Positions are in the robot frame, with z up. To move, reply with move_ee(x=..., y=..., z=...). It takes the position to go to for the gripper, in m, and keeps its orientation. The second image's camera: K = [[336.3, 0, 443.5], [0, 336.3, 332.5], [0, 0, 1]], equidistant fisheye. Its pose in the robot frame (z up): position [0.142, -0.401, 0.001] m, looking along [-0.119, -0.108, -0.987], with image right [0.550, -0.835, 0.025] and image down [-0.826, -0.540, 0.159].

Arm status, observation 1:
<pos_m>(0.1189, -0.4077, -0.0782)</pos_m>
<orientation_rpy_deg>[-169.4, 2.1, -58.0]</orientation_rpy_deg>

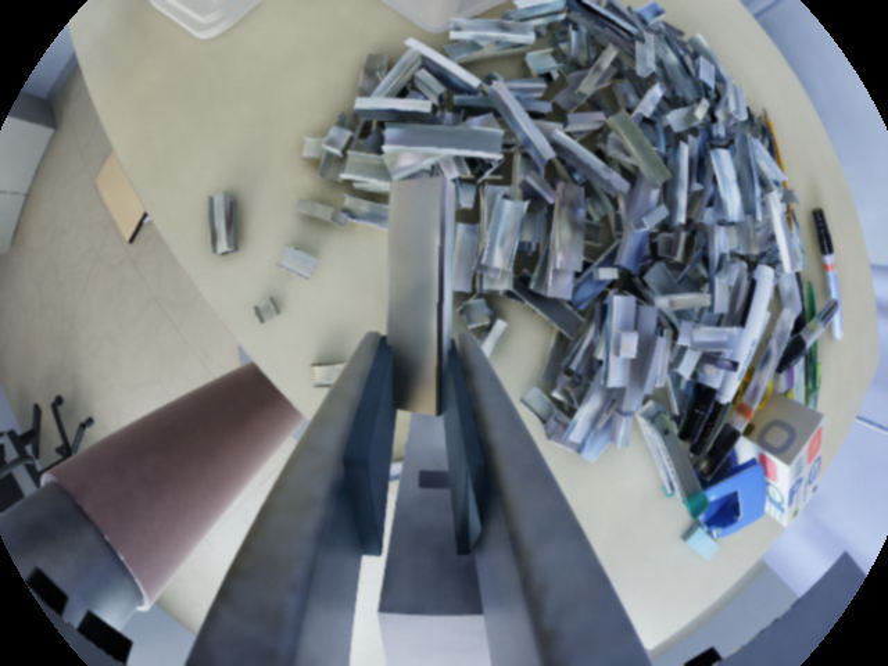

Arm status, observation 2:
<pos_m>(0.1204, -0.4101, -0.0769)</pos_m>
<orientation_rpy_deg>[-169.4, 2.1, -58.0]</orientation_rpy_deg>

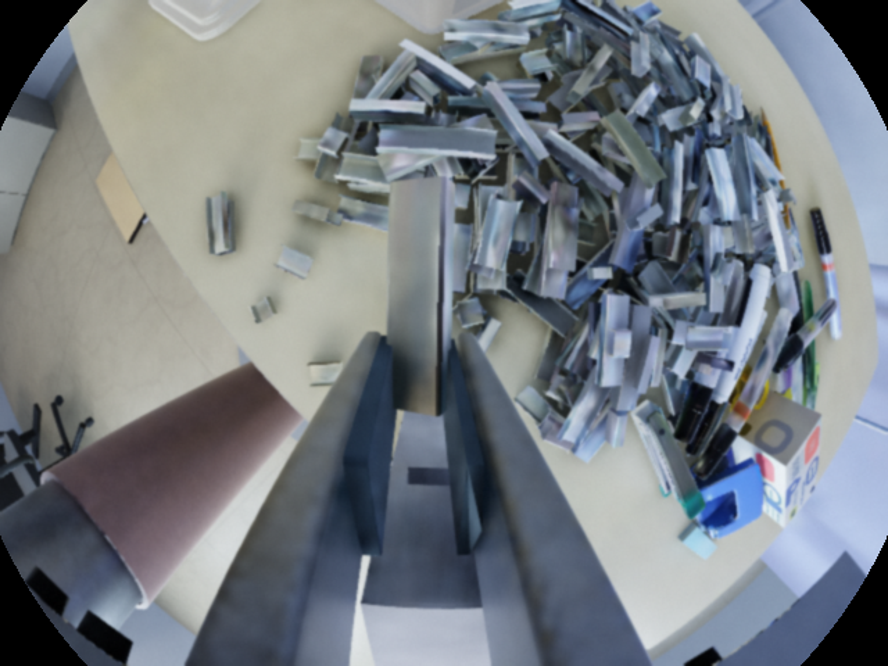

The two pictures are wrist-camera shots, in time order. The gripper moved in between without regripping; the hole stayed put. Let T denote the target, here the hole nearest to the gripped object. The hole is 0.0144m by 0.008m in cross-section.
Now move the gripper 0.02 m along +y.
move_ee(x=0.1204, y=-0.3901, z=-0.0769)
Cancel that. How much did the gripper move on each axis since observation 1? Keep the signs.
(0.0015, -0.0024, 0.0013)
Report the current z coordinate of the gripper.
-0.0769 m
